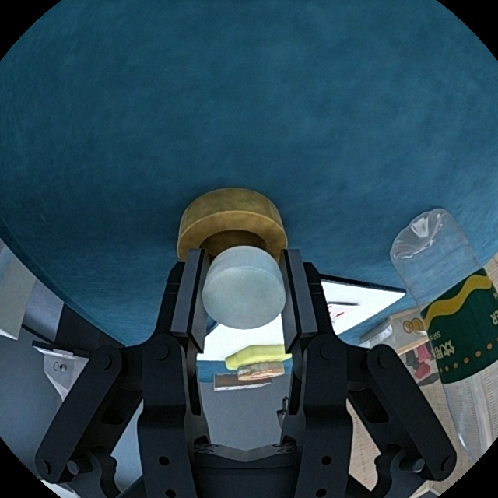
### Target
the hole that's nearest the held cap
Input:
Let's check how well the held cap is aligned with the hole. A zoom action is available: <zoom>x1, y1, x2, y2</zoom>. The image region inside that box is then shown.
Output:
<zoom>160, 200, 330, 370</zoom>
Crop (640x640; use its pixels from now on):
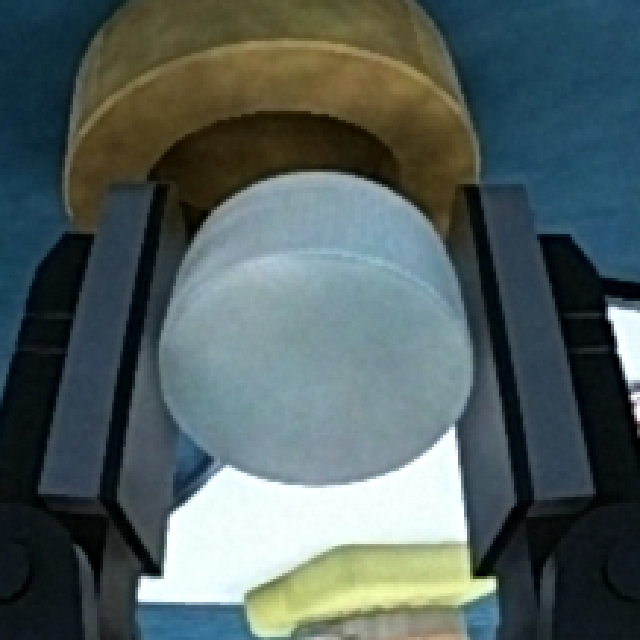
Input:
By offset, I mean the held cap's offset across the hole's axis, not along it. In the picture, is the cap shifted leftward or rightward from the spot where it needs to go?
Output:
It's shifted rightward.
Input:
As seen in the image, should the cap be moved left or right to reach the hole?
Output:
Left
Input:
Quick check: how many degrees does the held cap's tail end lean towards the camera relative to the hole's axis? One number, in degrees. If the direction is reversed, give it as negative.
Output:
24
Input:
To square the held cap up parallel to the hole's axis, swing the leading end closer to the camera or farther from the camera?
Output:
Closer
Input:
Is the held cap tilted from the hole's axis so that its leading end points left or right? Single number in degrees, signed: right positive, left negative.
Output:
5
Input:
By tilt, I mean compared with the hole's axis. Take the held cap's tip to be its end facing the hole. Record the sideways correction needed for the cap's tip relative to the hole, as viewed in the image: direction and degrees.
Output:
Left, 5°
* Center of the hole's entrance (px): (274, 203)
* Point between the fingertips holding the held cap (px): (316, 280)
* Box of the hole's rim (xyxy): [141, 110, 405, 276]
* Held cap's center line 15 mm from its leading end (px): (316, 377)
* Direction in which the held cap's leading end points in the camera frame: [-0.01, -0.45, 0.89]
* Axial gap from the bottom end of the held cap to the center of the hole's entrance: 13.1 mm
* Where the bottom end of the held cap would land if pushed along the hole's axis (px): (306, 201)
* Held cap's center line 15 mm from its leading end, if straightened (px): (332, 411)
